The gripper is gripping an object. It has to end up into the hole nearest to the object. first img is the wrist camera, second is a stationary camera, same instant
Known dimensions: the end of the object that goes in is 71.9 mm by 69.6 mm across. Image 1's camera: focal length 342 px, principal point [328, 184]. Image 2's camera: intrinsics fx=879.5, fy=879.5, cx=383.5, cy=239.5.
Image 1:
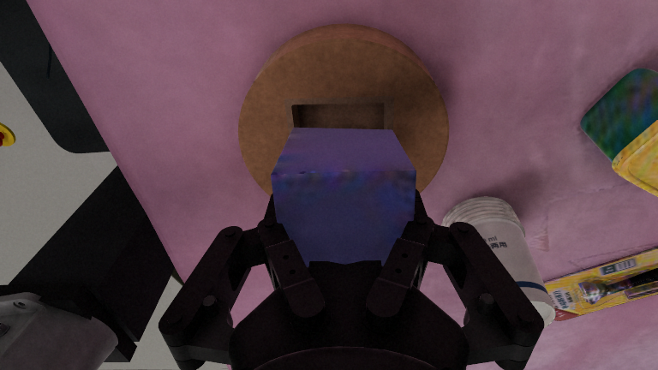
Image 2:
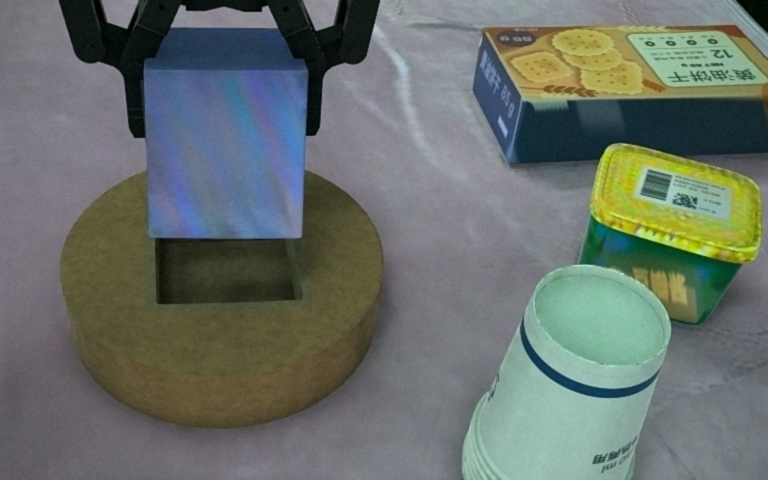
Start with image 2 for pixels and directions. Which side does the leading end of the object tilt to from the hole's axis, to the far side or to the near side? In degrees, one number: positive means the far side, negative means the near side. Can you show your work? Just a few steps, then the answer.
Leading end at [226, 204]
50 mm back along its center line: [223, 105]
If it were straight, that would be at [223, 118]
The difference has a component of 16.0 px to the far side
At about 1.28 px/mm, that's 16.0 / 1.28 = 12.5 mm
Its tail end leans asin(12.5 / 50) = 14° that way, so its leading end points to the near side
=> -14
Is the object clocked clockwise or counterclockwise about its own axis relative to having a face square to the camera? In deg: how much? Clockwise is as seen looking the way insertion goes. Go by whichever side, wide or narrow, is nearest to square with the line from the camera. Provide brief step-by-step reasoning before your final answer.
Across its leading end, its midline runs from [152, 205] to [298, 204]
Square to the camera, that would run from [151, 206] to [298, 203]
So it's rolled about 2° clockwise
=> clockwise, 2 degrees
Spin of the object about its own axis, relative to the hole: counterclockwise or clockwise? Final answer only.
clockwise
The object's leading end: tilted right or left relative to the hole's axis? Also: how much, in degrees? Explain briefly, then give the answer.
Leading end at [226, 204]
50 mm back along its center line: [223, 105]
If it were straight, that would be at [223, 118]
The difference has a component of 0.7 px right
At about 2.27 px/mm, that's 0.7 / 2.27 = 0.3 mm
Its tail end leans asin(0.3 / 50) = 0° that way
=> 0 degrees
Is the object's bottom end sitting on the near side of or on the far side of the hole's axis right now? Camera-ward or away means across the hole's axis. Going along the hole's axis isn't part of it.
near side
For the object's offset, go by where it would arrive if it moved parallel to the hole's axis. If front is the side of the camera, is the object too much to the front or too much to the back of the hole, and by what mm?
Too much to the front, 4.0 mm.
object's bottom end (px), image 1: [342, 178]
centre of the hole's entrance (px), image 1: [342, 147]
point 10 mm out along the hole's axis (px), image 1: [342, 154]
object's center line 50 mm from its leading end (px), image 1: [342, 211]
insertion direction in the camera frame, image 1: [0.03, -0.62, 0.79]
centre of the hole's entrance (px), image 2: [226, 250]
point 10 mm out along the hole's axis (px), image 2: [226, 236]
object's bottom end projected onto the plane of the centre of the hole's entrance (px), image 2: [227, 256]
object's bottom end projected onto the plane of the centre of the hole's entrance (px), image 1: [343, 152]
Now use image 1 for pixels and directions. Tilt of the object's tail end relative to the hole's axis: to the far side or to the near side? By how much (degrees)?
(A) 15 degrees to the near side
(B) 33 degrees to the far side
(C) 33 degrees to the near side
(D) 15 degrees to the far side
A
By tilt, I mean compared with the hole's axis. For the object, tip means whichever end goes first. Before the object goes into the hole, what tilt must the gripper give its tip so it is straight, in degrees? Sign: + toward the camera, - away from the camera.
+15°
